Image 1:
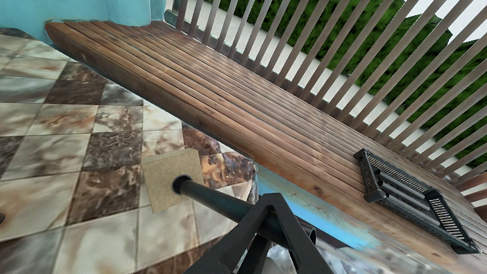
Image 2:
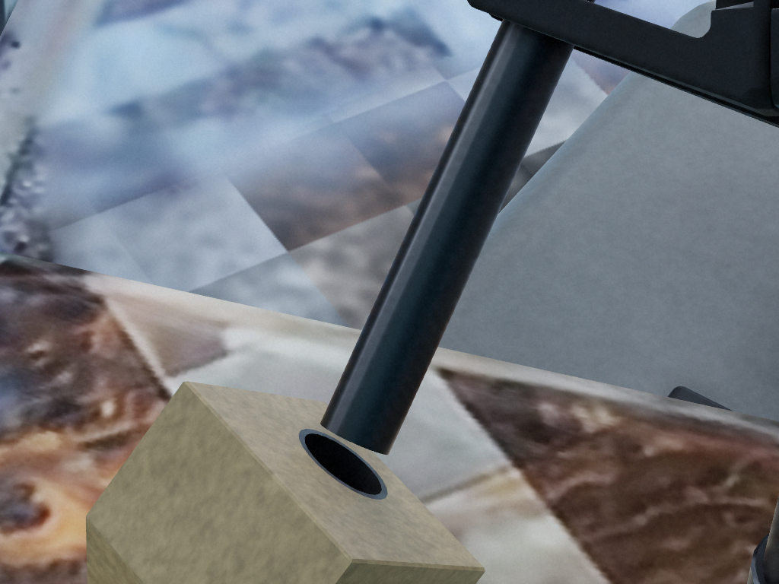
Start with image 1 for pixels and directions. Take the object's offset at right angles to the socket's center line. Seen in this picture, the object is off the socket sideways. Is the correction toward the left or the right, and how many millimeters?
Toward the left, 3.7 mm
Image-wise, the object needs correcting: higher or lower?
Higher
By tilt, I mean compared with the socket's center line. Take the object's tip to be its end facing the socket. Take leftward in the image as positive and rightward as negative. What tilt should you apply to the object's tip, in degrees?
-16°
